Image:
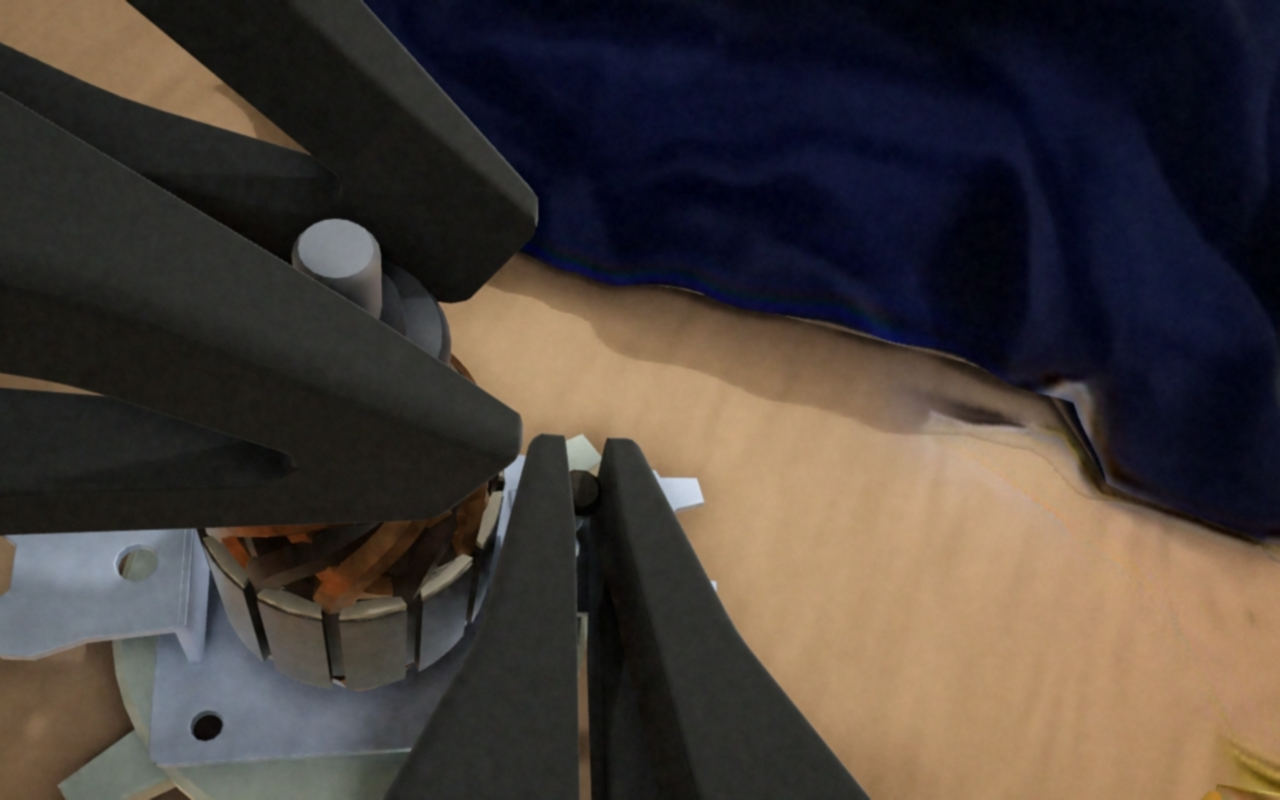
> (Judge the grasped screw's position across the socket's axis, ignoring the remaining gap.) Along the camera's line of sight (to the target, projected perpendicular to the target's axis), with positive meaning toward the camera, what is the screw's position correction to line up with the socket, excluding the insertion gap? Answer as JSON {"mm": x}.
{"mm": 2.8}
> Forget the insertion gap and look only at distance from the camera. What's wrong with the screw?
Too far from the camera.
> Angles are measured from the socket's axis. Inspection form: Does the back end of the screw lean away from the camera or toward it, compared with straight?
The back end leans 2.3° toward the camera.
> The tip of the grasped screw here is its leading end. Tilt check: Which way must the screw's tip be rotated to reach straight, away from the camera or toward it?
The tip must be rotated 2.3° toward the camera.
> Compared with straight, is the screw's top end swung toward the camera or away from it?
The top end is swung toward the camera.
